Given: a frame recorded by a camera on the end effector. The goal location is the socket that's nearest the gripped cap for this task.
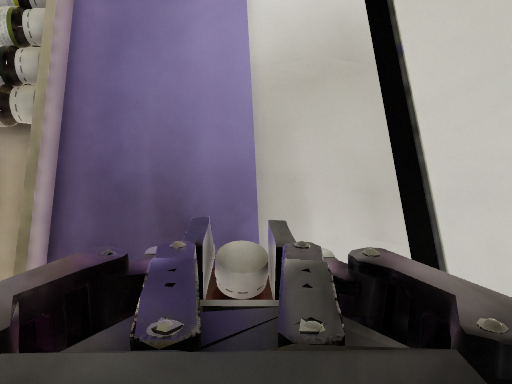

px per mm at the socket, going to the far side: 1.7
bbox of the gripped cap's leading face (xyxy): [216, 265, 266, 299]
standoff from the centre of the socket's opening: 9.2 mm
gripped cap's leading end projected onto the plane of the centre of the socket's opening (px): (241, 297)
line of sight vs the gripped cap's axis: 48 deg
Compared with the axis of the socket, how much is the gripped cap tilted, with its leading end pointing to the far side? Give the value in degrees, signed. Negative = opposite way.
-1
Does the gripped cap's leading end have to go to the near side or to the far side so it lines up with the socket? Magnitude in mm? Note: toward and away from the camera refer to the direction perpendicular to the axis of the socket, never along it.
near side, 0.6 mm
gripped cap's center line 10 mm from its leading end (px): (242, 262)
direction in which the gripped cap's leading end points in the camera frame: [-0.04, 0.86, 0.51]
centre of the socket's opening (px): (238, 298)
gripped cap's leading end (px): (241, 281)
